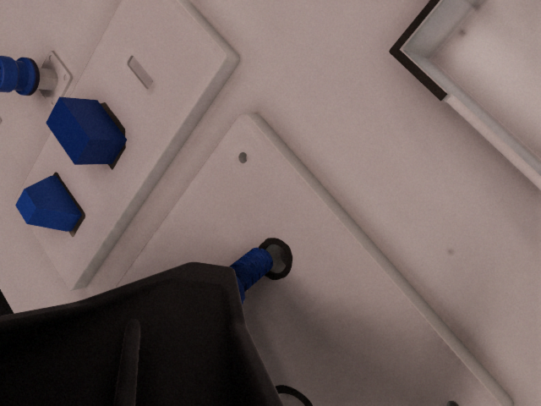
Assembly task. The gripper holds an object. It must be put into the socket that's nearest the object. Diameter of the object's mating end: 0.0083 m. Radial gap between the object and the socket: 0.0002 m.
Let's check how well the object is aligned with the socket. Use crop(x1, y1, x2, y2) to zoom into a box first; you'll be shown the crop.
crop(210, 210, 310, 310)
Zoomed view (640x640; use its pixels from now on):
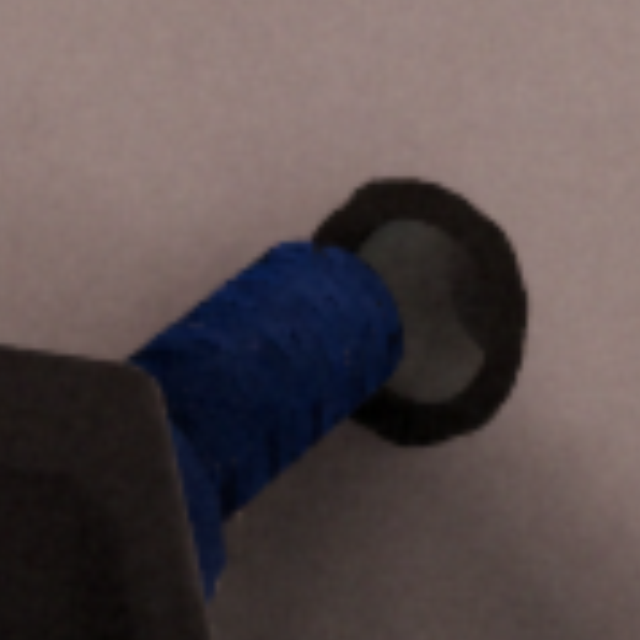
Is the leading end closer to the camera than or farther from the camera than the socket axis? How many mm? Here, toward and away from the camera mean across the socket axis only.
3.2 mm farther
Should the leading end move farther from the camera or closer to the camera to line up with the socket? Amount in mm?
3.2 mm closer
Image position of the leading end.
[325, 318]
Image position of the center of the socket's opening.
[411, 312]
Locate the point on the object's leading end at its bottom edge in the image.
[361, 398]
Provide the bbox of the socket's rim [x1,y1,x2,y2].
[335, 219, 490, 405]
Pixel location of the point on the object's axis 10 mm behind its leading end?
[217, 406]
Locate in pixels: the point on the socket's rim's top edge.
[386, 221]
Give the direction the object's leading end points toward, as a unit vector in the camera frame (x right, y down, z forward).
[0.47, -0.31, 0.83]
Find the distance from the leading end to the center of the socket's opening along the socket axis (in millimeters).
2.3
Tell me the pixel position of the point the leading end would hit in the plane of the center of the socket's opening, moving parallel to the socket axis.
[353, 310]
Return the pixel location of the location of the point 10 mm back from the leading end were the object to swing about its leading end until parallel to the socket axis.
[196, 353]
